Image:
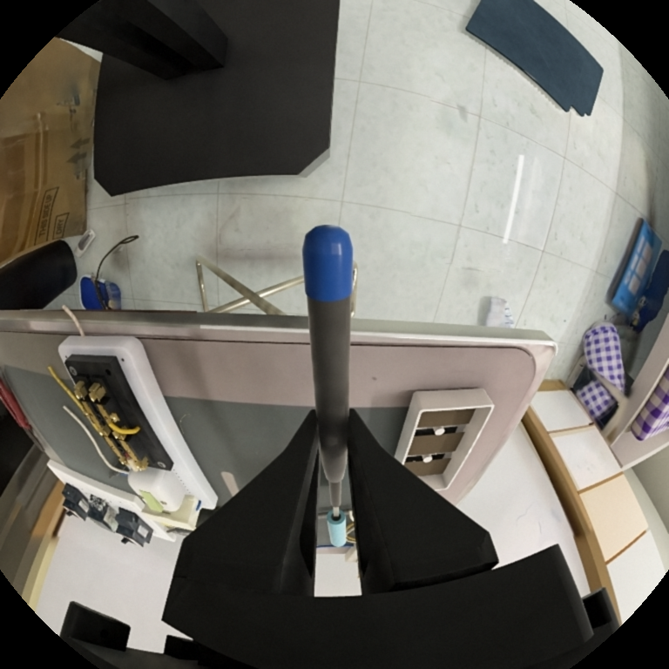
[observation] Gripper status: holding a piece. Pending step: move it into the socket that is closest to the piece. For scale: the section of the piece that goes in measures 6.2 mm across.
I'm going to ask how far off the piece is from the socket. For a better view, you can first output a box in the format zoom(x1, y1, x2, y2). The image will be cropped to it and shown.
zoom(290, 460, 390, 560)
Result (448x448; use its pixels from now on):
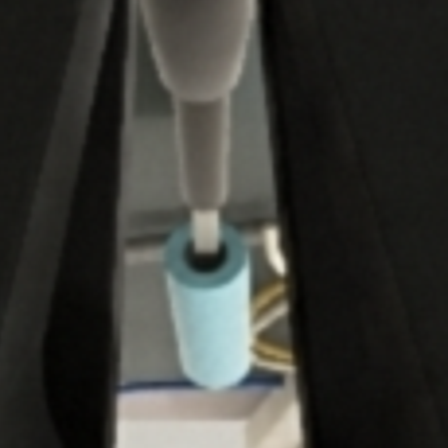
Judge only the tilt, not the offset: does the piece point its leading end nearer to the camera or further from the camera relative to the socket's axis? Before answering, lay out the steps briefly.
Leading end at (206, 250)
50 mm back along its center line: (202, 140)
If it were straight, that would be at (193, 105)
The difference has a component of 34.2 px nearer to the camera
At about 6.51 px/mm, that's 34.2 / 6.51 = 5.3 mm
Its rear end leans asin(5.3 / 50) = 6° that way, so its leading end points further from the camera
=> further
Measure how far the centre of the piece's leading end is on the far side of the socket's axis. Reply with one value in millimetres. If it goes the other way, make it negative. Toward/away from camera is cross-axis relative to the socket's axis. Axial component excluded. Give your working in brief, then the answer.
Leading end at (206, 250), socket at (205, 254)
Gap along the axis ≈ 3.2 mm
Pushed straight in, it lands at (207, 257)
Its miss has a component of 3.2 px nearer to the camera
Scale that way ≈ 5.31 px/mm
Offset = 3.2 / 5.31 = 0.6 mm
=> -0.6
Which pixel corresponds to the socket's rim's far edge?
(203, 235)
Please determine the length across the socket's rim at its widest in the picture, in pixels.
43 px
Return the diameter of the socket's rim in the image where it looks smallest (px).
37 px
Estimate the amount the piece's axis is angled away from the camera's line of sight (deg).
17°
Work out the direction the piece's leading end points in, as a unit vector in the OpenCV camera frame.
[0.02, 0.81, 0.59]
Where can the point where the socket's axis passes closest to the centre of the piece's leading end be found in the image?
(204, 246)
